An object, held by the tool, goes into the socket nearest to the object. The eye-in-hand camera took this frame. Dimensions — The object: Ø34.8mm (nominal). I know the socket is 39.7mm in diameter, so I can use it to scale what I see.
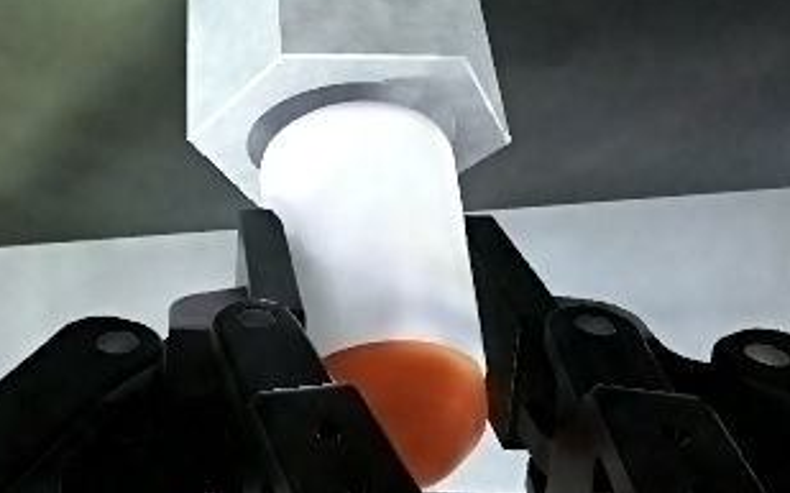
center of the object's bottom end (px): (353, 156)
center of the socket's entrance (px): (349, 142)
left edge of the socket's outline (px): (247, 152)
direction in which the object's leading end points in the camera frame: [0.00, -0.74, 0.68]
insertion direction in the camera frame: [0.00, -0.83, 0.56]
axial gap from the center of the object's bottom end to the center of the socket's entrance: 6.3 mm
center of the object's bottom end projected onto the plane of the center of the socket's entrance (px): (350, 128)
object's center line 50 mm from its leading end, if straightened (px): (384, 431)
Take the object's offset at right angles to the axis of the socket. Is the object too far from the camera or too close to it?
Too close to the camera, by 5.0 mm.
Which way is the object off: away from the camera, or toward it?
toward
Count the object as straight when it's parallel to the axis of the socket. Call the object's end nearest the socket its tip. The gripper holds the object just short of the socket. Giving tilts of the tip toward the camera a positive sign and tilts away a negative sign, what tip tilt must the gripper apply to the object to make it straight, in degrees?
+8°
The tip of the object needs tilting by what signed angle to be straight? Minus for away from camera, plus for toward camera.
+8°
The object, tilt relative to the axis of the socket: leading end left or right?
left
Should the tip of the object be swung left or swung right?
It should be swung right.
